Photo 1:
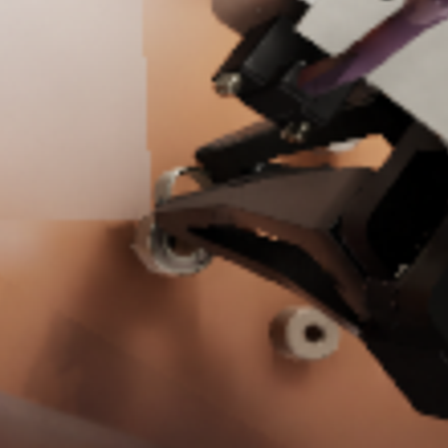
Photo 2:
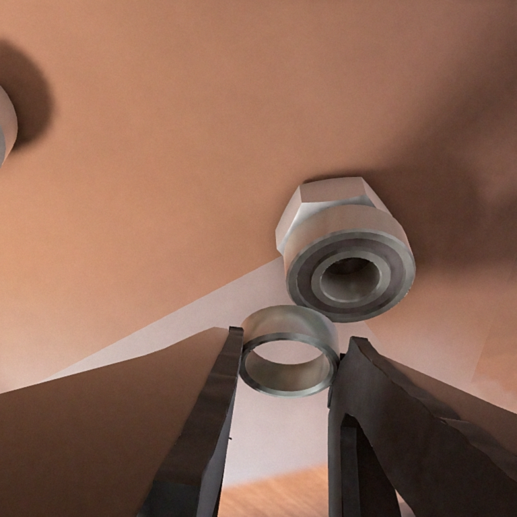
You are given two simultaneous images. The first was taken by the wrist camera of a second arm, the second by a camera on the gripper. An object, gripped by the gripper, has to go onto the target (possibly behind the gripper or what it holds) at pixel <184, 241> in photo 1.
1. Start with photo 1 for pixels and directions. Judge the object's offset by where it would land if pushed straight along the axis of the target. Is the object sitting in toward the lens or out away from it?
in
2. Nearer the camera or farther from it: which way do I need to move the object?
Farther from it.
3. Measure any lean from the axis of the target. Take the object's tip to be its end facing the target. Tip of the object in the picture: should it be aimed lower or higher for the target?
higher
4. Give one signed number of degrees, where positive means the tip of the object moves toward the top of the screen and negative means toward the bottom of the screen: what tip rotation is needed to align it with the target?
4.4
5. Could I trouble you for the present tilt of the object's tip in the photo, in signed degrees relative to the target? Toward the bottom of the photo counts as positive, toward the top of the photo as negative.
+4.4°
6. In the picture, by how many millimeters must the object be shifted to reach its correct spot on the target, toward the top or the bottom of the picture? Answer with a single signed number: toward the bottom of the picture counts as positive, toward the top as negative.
+14 mm
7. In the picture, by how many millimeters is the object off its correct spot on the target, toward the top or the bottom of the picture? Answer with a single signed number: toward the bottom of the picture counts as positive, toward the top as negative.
-14 mm
